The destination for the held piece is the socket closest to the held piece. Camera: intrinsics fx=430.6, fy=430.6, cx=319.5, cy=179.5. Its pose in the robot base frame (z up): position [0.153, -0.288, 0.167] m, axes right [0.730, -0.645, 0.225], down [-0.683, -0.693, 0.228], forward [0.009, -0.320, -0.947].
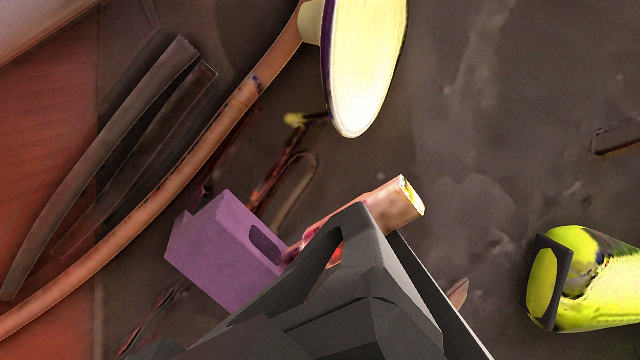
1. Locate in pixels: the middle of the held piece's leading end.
[292, 262]
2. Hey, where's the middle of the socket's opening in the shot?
[265, 245]
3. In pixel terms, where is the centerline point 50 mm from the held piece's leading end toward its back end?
[391, 204]
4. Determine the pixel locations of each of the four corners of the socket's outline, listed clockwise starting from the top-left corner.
[251, 222], [281, 250], [279, 269], [247, 239]
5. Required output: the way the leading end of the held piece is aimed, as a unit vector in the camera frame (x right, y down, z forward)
[-0.74, 0.50, 0.45]
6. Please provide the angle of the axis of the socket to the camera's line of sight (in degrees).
64 degrees
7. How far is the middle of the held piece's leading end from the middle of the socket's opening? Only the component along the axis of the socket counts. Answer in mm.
3 mm
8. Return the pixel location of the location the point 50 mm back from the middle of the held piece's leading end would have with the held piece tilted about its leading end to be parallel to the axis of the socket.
[389, 191]
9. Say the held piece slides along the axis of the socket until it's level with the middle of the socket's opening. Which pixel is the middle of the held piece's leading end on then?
[288, 265]
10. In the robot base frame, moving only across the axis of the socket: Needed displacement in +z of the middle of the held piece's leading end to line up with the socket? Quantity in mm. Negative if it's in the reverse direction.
0
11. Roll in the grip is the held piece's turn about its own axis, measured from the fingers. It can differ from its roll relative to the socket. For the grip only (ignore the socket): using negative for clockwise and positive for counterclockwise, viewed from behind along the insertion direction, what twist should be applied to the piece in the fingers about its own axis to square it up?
11°
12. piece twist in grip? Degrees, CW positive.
+11°
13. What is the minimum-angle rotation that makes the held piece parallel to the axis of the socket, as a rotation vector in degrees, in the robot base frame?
[0, 12, -1]
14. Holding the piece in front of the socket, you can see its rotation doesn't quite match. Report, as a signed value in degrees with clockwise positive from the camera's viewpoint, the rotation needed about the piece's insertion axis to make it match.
-12 degrees
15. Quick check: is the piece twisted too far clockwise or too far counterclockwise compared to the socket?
clockwise
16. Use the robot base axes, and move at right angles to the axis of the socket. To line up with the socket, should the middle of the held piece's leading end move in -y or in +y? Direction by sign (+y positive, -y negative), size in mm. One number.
14
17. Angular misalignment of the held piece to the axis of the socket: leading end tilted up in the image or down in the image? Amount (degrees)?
up, 4 degrees
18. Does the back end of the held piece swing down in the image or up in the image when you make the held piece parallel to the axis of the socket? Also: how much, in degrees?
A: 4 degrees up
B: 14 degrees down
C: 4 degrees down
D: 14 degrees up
A
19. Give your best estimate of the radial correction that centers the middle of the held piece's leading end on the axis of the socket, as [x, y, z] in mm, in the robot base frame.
[-0.1, 13.7, 0.5]
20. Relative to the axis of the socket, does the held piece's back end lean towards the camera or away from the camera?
towards
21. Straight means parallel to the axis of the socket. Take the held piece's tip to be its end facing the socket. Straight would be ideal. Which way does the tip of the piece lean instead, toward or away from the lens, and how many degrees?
Away from the lens, 11°
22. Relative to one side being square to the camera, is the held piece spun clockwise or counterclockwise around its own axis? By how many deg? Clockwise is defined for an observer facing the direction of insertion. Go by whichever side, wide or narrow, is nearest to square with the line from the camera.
counterclockwise, 17 degrees
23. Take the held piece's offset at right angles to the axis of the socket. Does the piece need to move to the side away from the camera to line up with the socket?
No
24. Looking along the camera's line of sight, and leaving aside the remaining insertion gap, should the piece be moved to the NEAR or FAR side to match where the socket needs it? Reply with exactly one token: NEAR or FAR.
NEAR
